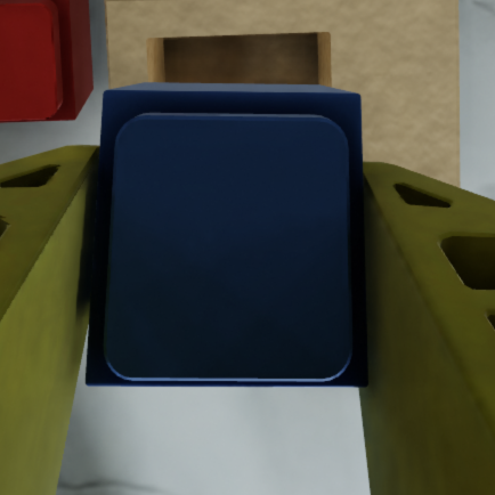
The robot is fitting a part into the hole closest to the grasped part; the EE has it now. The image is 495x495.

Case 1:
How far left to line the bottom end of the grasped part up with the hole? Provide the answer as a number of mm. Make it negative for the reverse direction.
-2

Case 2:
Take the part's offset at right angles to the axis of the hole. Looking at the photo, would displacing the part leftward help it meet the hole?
No

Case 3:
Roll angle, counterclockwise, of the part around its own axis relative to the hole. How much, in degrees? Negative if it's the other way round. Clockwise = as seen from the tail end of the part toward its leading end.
-3

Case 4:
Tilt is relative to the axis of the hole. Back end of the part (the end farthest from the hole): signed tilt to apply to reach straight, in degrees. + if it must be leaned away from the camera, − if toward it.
19°

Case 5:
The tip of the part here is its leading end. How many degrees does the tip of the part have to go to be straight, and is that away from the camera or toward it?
19°, toward the camera

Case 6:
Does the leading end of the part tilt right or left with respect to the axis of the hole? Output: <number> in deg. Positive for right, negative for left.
-1

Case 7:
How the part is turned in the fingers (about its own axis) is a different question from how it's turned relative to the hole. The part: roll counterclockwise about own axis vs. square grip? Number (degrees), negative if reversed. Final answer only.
+1

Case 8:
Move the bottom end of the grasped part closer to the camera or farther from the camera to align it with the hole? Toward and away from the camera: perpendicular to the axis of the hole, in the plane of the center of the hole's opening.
closer

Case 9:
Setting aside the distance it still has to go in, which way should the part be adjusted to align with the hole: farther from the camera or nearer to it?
Nearer
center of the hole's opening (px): [241, 124]
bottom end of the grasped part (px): [230, 179]
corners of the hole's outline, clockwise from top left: [146, 38], [330, 31], [334, 208], [154, 214]
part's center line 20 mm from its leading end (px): [230, 202]
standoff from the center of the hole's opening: 21 mm
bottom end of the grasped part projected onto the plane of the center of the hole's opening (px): [232, 127]
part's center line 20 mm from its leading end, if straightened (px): [227, 250]
